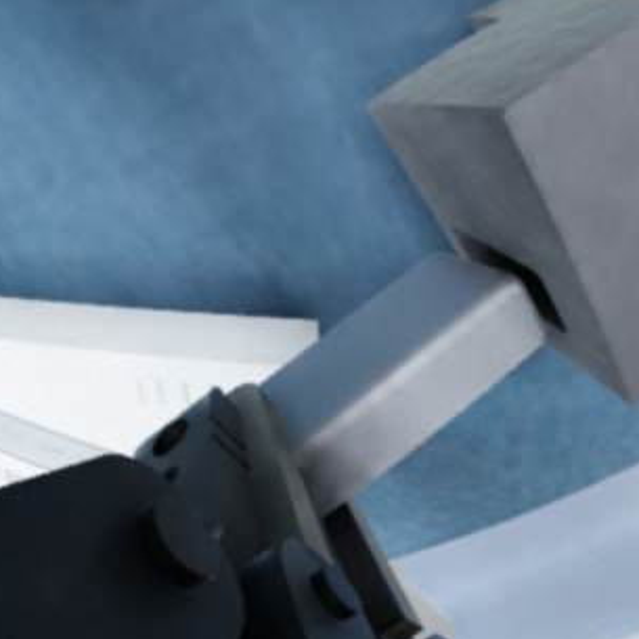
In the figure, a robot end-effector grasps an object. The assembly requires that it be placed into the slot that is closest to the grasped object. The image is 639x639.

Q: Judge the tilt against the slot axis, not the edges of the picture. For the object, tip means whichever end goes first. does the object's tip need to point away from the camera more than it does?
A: no
